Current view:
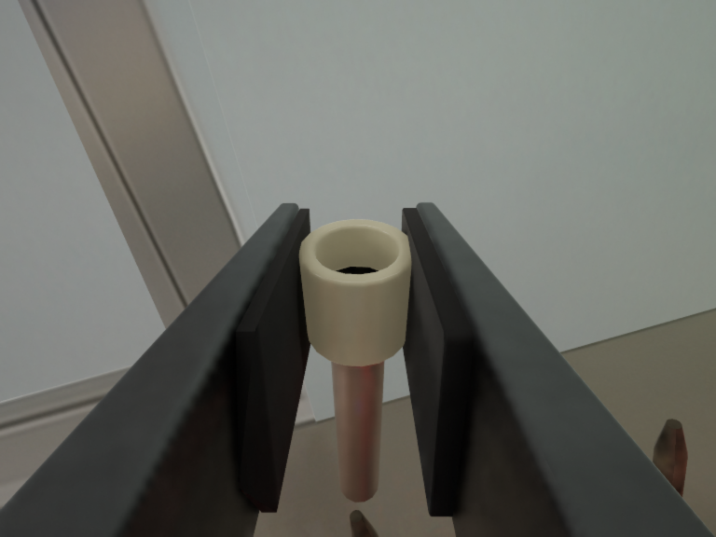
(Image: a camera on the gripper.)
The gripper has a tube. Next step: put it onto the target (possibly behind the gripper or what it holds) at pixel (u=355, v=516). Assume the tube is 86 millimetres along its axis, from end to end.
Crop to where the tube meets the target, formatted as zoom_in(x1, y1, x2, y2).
zoom_in(250, 367, 420, 537)
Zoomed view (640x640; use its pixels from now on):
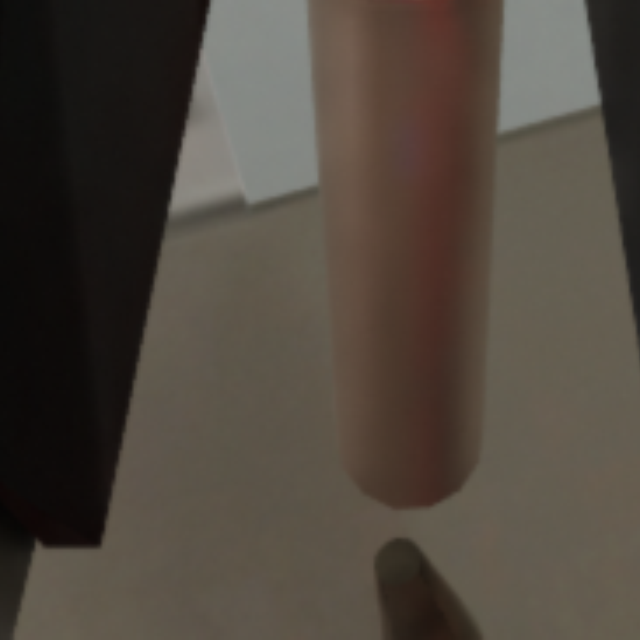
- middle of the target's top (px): (397, 561)
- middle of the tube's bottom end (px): (409, 432)
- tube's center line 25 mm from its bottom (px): (408, 258)
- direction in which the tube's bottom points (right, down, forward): [0.01, 0.80, 0.60]
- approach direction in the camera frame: [0.23, 0.88, 0.42]
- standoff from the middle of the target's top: 7.8 mm
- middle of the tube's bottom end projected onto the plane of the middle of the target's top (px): (431, 493)
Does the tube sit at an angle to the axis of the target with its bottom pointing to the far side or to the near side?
far side
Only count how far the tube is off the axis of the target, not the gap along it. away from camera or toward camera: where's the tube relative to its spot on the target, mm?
away from camera, 4.2 mm
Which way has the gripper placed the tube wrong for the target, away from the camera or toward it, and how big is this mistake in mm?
Away from the camera, 4.2 mm.
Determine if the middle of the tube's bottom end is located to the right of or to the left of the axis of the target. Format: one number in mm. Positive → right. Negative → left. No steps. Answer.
4.4
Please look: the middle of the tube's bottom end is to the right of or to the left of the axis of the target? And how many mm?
4.4 mm right
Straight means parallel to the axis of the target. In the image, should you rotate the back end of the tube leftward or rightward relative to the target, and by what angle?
Leftward, 9°
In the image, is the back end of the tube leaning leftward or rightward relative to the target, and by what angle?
Rightward, 9°
